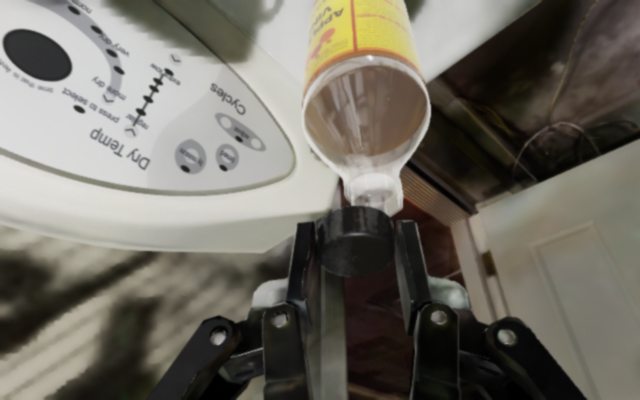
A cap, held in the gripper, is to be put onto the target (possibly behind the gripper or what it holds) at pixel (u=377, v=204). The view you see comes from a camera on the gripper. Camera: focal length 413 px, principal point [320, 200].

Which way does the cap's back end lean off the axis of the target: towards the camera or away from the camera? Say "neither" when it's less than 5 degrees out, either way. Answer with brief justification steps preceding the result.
Leading end at [355, 229]
10 mm back along its center line: [356, 250]
If it were straight, that would be at [356, 250]
The difference has a component of 0.1 px towards the camera
At about 1.48 px/mm, that's 0.1 / 1.48 = 0.1 mm
Its back end leans asin(0.1 / 10) = 1° that way, so its leading end points away from the camera
=> neither
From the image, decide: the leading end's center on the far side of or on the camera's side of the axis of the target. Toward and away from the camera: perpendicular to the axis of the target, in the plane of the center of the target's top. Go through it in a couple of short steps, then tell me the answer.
Leading end at [355, 229], target at [377, 204]
Gap along the axis ≈ 23.4 mm
Pushed straight on, it lands at [352, 185]
Its miss has a component of 20.8 px towards the camera
Scale that way ≈ 1.49 px/mm
Offset = 20.8 / 1.49 = 14.0 mm
=> Camera's side
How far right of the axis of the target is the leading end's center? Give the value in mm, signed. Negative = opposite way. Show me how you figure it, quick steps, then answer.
Leading end at [355, 229], target at [377, 204]
Gap along the axis ≈ 23.4 mm
Pushed straight on, it lands at [352, 185]
Its miss has a component of 23.0 px left
Scale that way ≈ 2.27 px/mm
Offset = 23.0 / 2.27 = 10.1 mm
=> -10.1
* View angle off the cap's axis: 53 degrees
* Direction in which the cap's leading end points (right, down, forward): [0.01, -0.75, 0.66]
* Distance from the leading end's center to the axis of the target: 17.3 mm
